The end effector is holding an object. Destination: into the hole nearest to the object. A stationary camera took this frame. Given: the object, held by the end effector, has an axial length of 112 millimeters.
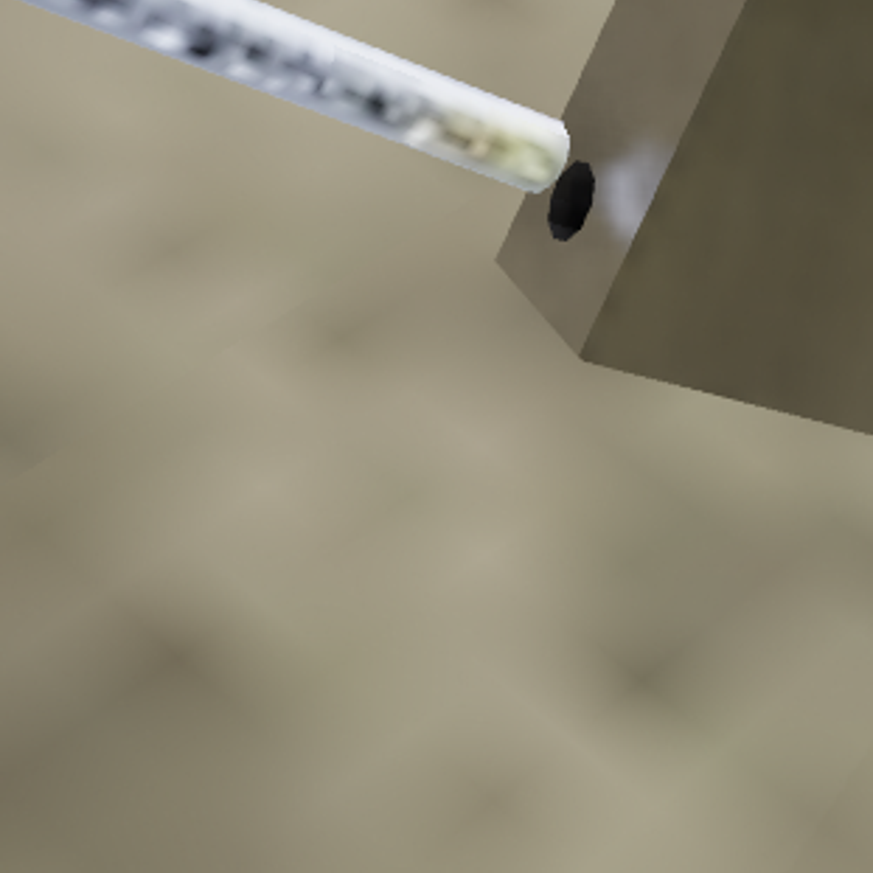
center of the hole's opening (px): (571, 201)
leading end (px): (549, 158)
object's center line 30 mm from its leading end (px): (227, 34)
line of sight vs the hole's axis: 60°
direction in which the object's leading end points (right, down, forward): [0.73, 0.33, 0.60]
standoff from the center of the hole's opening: 5 mm
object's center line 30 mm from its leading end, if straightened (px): (214, 55)
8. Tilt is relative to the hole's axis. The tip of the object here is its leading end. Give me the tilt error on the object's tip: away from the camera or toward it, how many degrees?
Away from the camera, 2°
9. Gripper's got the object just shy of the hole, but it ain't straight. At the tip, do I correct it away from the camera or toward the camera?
Toward
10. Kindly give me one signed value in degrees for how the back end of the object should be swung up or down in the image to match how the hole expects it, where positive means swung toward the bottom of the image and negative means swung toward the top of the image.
+3°
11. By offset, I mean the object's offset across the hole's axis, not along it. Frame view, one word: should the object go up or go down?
down
